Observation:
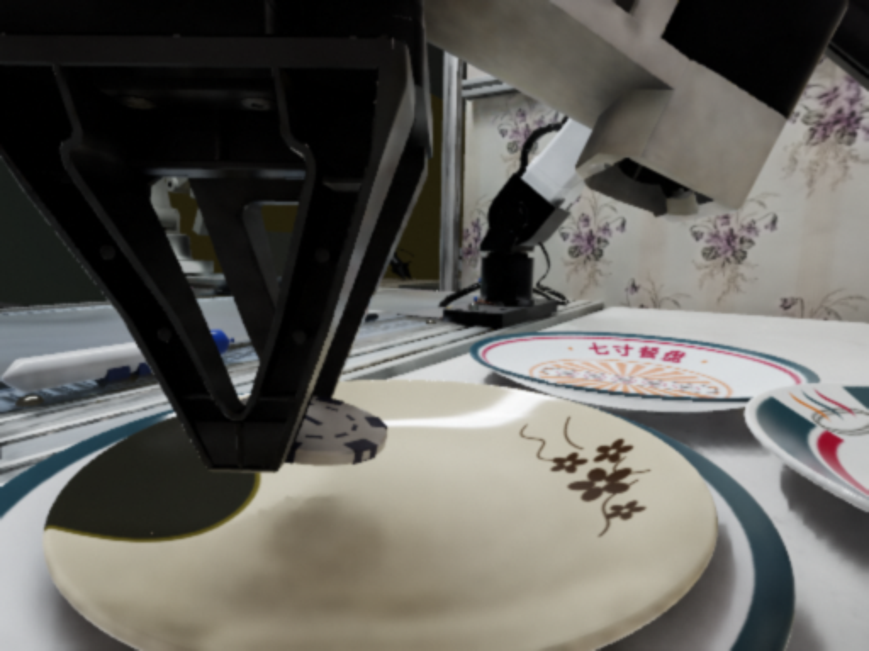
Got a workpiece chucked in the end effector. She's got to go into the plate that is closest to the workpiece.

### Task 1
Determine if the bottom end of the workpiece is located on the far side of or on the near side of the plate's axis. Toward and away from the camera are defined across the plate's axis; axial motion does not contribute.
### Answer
Near side
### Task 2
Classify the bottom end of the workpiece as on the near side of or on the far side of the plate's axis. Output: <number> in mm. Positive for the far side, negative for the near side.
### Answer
-10.5
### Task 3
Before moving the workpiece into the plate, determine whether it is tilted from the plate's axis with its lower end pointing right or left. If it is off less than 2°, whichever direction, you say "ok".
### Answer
Left
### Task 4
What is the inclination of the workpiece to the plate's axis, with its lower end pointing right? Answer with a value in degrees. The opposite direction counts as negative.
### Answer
-10.7
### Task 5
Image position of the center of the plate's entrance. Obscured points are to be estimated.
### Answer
(396, 447)
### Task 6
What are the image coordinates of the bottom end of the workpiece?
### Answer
(307, 431)
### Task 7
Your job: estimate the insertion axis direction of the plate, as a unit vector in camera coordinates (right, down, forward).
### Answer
[-0.02, 0.99, 0.14]
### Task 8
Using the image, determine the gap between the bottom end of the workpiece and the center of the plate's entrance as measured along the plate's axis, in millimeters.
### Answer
9.2 mm
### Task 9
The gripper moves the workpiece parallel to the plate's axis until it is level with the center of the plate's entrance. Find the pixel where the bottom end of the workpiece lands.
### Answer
(307, 466)
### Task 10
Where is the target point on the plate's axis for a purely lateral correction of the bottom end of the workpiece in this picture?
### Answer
(396, 414)
